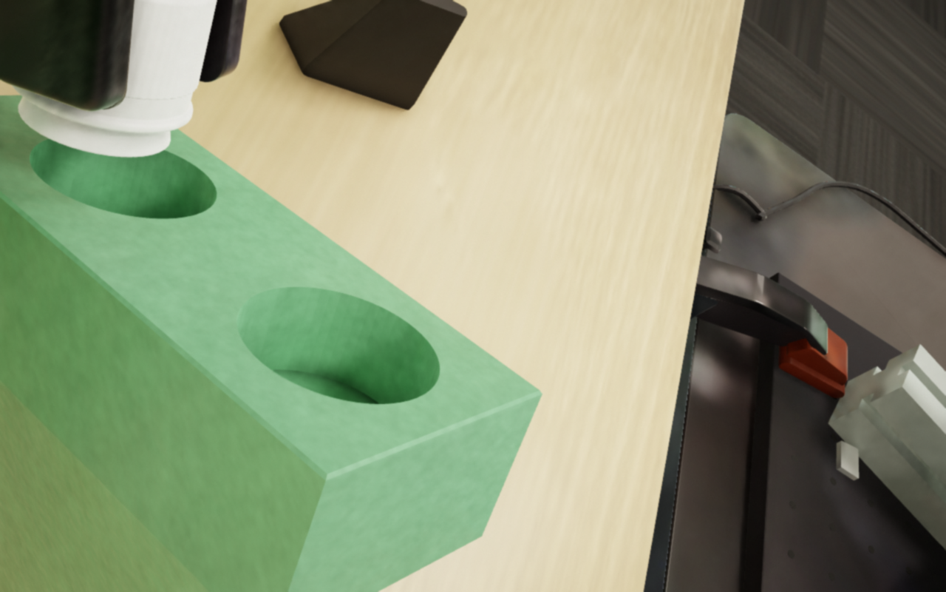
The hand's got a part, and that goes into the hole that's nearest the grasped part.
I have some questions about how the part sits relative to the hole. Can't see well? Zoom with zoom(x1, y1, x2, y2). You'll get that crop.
zoom(0, 0, 410, 410)
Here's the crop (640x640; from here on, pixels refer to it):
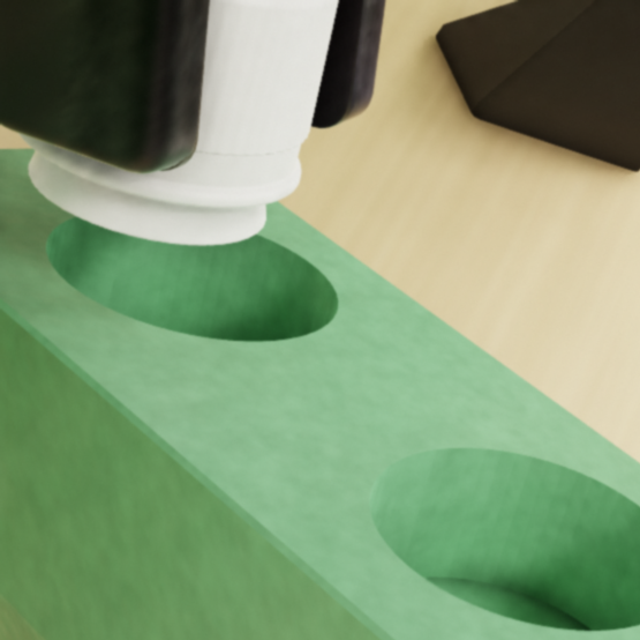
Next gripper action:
Shift the part 7 mm right and 7 mm to the far side. Then slide it straight in.
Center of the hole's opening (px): (196, 272)
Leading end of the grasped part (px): (149, 193)
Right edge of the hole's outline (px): (338, 303)
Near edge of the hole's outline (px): (185, 333)
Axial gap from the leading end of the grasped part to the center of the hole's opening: 11 mm
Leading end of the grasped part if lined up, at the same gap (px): (215, 185)
